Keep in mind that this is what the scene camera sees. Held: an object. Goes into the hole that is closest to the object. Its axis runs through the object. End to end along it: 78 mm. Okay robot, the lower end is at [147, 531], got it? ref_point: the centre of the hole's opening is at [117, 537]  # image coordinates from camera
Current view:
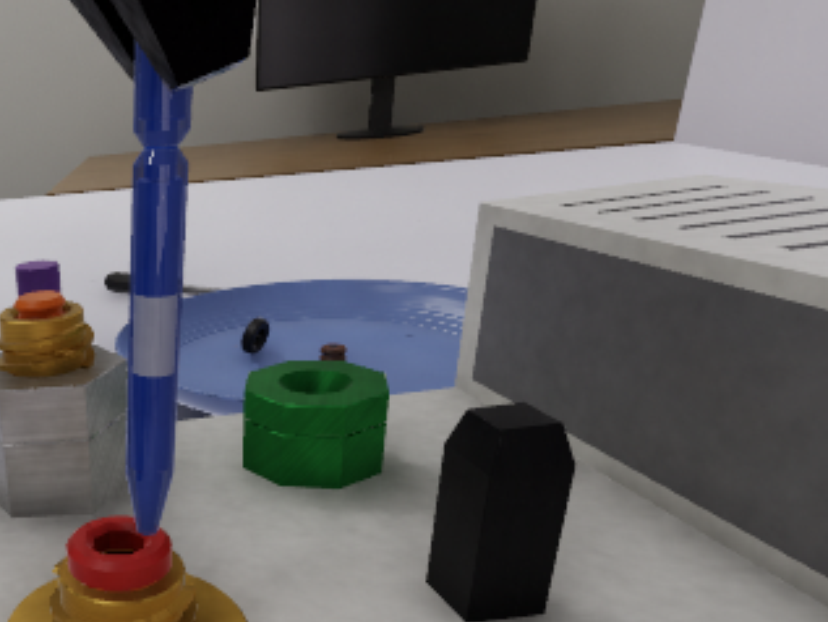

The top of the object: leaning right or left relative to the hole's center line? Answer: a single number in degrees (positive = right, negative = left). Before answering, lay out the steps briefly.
Lower end at [147, 531]
50 mm back along its center line: [158, 221]
If it were straight, that would be at [136, 224]
The difference has a component of 22.6 px right
At about 7.17 px/mm, that's 22.6 / 7.17 = 3.2 mm
Its top leans asin(3.2 / 50) = 4° that way, so its lower end points left
Final answer: 4

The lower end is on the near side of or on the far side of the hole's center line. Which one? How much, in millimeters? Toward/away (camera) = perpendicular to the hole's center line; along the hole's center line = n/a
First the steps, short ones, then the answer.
Lower end at [147, 531], hole at [117, 537]
Gap along the axis ≈ 2.2 mm
Pushed straight in, it lands at [147, 542]
Its miss has a component of 6.0 px to the near side
Scale that way ≈ 2.98 px/mm
Offset = 6.0 / 2.98 = 2.0 mm
Final answer: 2.0 mm to the near side

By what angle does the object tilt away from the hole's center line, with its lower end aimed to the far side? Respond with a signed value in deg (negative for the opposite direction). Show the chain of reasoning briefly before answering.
Lower end at [147, 531]
50 mm back along its center line: [158, 221]
If it were straight, that would be at [136, 224]
The difference has a component of 1.9 px to the far side
At about 1.2 px/mm, that's 1.9 / 1.2 = 1.6 mm
Its top leans asin(1.6 / 50) = 2° that way, so its lower end points to the near side
Final answer: -2

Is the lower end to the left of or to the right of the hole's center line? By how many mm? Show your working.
Lower end at [147, 531], hole at [117, 537]
Gap along the axis ≈ 2.2 mm
Pushed straight in, it lands at [147, 542]
Its miss has a component of 29.7 px right
Scale that way ≈ 5.95 px/mm
Offset = 29.7 / 5.95 = 5.0 mm
Final answer: 5.0 mm right
